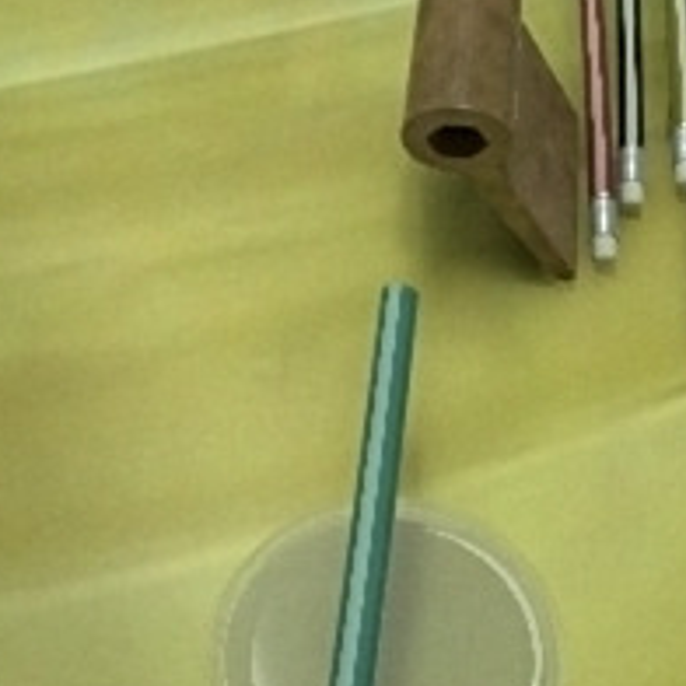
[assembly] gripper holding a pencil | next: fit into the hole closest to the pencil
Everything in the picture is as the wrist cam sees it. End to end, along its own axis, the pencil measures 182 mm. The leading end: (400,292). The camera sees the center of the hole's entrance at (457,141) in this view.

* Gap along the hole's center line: 31.9 mm
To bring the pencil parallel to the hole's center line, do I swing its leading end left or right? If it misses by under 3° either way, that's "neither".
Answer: neither
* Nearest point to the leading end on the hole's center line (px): (443,277)
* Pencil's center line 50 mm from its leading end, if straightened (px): (367,537)
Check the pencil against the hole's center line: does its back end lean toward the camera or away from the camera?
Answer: Toward
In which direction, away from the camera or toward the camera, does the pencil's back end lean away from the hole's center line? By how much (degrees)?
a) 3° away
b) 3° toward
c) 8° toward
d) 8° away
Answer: b
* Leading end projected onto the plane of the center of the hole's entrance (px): (416,160)
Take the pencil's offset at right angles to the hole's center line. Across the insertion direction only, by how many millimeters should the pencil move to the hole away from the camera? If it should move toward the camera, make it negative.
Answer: -8.3 mm
